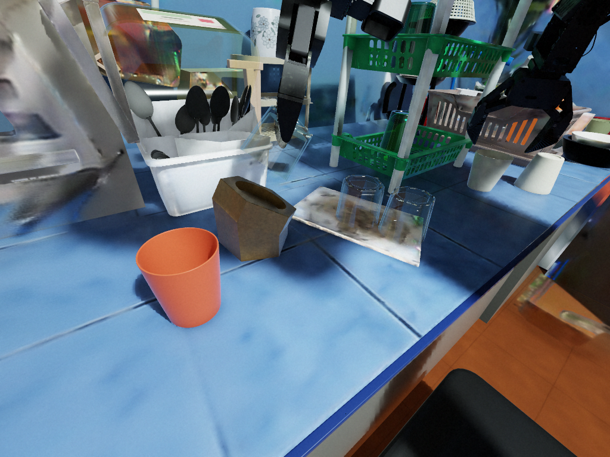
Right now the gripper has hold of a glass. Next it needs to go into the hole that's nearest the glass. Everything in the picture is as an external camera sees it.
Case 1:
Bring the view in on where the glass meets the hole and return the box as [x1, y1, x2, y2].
[160, 80, 310, 230]
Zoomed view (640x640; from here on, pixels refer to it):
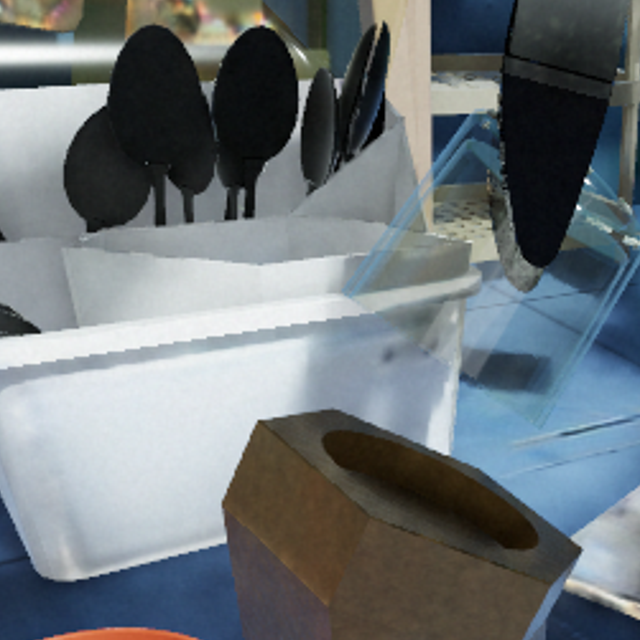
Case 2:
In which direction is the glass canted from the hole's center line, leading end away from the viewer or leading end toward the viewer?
toward
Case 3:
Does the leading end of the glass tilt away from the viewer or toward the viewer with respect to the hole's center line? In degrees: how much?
toward, 10.2 degrees
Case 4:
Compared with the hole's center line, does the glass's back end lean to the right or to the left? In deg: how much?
right, 7.4 degrees
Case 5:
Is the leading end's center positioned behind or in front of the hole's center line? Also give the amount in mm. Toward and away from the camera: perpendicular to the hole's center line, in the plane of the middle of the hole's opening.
Hard to tell from this view: probably between 13 mm in front and 1 mm behind. A closer look or another angle would help.
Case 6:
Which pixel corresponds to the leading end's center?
(443, 362)
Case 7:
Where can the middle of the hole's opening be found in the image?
(434, 488)
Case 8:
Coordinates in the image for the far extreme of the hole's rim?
(444, 463)
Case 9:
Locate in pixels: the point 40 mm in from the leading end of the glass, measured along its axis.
(513, 256)
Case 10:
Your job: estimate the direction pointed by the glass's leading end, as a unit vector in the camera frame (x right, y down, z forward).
[-0.57, 0.82, 0.09]
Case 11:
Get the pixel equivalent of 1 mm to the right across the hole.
3.1
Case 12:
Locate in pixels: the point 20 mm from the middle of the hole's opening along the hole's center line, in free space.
(460, 436)
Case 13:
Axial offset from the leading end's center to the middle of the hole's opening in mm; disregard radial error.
39 mm
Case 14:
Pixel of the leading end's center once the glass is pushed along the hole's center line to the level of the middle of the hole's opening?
(392, 470)
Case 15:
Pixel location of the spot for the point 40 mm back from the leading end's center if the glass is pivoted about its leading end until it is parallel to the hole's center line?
(499, 245)
